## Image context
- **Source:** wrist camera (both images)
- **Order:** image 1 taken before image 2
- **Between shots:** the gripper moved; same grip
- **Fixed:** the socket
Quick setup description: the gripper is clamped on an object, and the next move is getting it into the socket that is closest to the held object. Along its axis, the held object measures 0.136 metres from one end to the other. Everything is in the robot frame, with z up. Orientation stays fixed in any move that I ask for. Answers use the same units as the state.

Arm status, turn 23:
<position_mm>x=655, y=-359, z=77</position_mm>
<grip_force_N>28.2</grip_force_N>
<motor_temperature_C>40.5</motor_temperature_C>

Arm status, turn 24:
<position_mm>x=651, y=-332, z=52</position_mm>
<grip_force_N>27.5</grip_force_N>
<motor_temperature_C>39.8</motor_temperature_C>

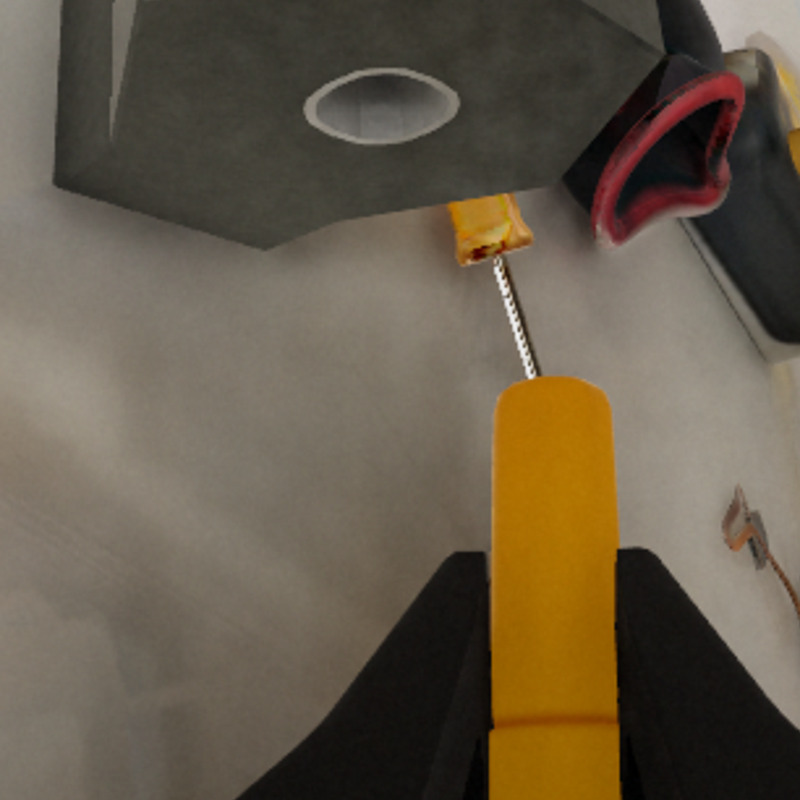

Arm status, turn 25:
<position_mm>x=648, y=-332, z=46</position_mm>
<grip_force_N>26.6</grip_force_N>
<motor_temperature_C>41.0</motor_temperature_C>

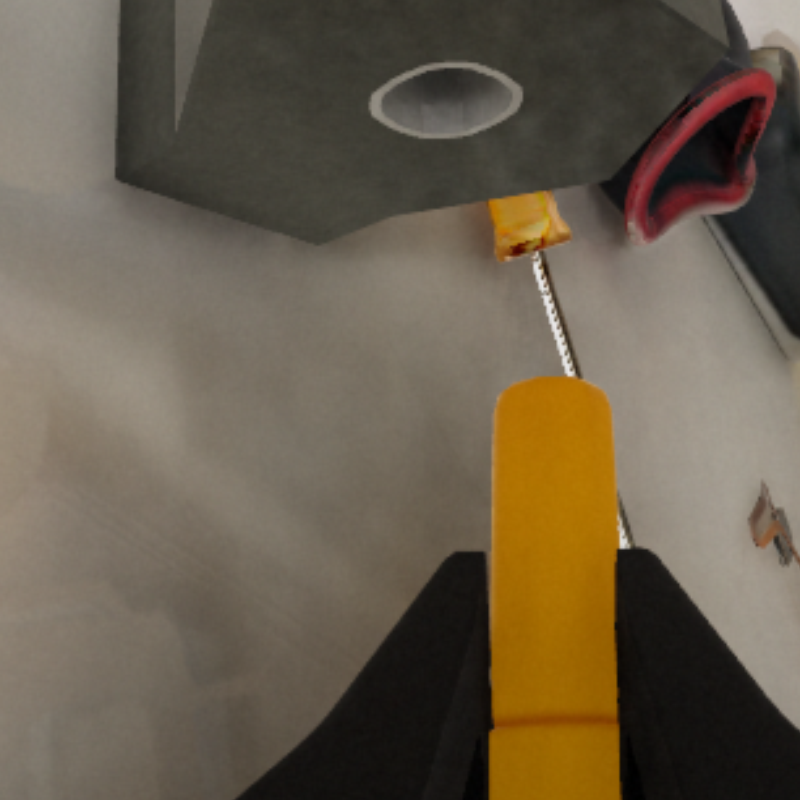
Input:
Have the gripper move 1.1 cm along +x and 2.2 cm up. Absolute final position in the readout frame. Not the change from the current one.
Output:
x=659, y=-332, z=68
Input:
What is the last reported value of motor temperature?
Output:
41.0 C
